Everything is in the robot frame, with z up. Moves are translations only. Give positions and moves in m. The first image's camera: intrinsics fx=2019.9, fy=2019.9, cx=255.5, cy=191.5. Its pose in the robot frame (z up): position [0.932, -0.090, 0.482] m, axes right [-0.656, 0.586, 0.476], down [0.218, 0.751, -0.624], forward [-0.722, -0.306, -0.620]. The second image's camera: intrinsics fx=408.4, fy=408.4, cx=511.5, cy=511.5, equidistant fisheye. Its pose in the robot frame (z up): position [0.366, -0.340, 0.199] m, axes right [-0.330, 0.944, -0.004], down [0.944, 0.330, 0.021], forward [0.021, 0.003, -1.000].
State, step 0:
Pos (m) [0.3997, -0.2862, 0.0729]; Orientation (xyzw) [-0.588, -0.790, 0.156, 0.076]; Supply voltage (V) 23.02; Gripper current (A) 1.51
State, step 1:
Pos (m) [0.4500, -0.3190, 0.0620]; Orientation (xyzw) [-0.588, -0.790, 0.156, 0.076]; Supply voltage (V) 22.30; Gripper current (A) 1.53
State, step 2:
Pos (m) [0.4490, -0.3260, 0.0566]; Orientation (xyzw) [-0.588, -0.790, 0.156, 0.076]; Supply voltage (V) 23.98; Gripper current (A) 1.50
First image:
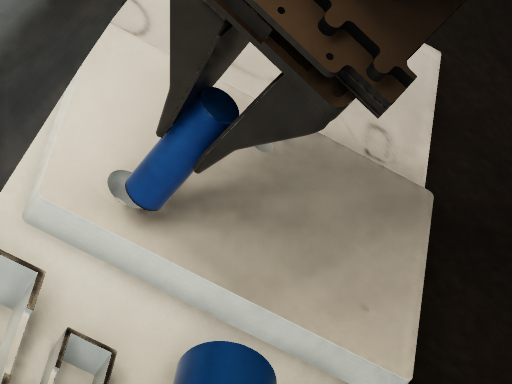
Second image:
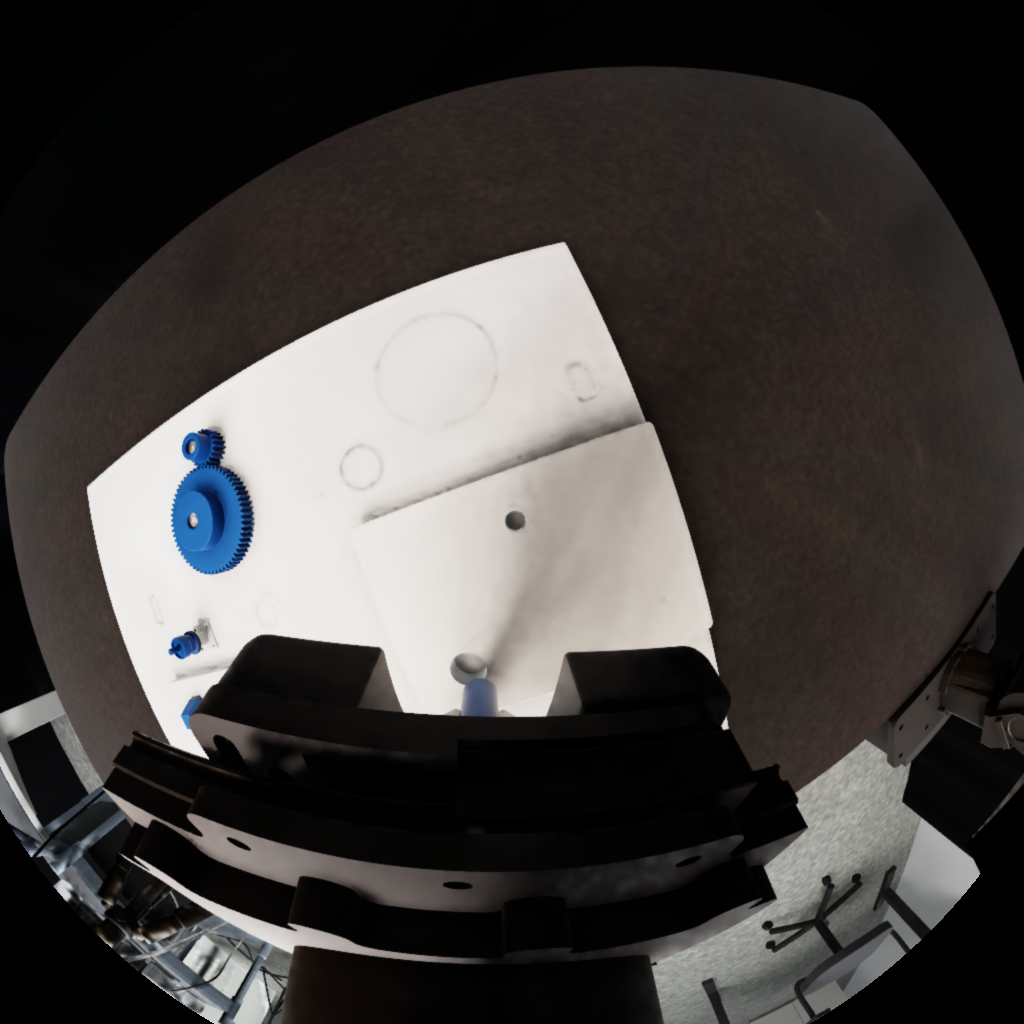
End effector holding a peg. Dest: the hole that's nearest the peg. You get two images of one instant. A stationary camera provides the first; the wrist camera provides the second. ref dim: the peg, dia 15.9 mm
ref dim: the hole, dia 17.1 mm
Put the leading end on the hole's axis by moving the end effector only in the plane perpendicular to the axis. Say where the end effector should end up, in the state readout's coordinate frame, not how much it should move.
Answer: [0.4434, -0.3344, 0.0566]
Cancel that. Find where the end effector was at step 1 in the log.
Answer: [0.4500, -0.3190, 0.0620]
